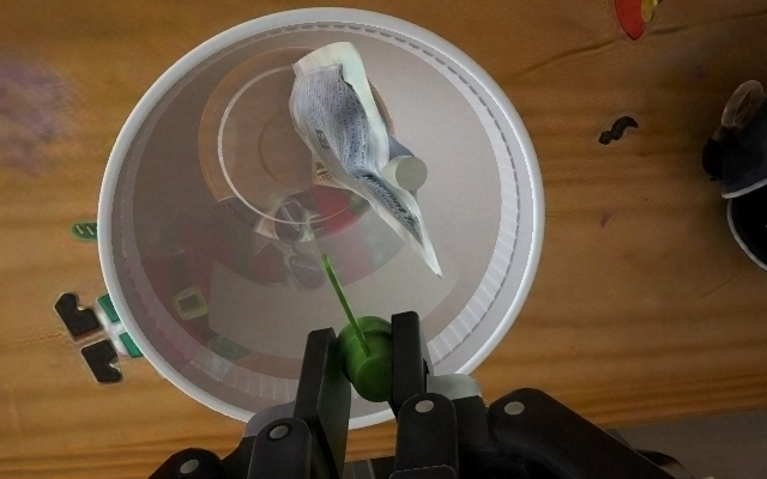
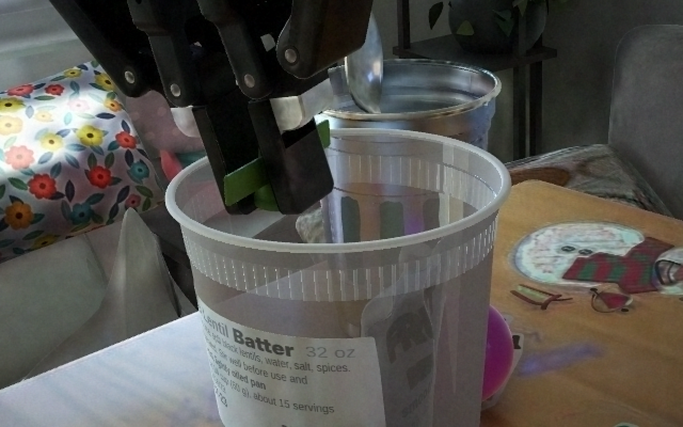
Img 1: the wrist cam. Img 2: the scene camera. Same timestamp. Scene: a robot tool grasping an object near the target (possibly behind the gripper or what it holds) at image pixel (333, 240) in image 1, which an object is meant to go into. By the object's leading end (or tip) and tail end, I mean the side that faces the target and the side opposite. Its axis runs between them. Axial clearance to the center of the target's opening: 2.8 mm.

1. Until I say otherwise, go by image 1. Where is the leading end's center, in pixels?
(367, 346)
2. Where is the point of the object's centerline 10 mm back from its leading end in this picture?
(373, 362)
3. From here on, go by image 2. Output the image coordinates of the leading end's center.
(282, 202)
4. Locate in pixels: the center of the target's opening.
(337, 180)
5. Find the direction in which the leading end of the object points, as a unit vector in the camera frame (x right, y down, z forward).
[0.04, 0.94, 0.34]
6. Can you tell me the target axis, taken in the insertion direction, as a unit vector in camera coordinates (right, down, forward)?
[0.05, 0.93, 0.36]
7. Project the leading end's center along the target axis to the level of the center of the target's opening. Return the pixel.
(283, 210)
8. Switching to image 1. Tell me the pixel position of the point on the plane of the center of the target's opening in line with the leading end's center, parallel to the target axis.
(366, 341)
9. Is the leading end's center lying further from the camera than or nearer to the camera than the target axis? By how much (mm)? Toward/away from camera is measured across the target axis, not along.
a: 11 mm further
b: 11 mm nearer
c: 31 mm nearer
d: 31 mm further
d
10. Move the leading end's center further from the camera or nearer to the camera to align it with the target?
Nearer
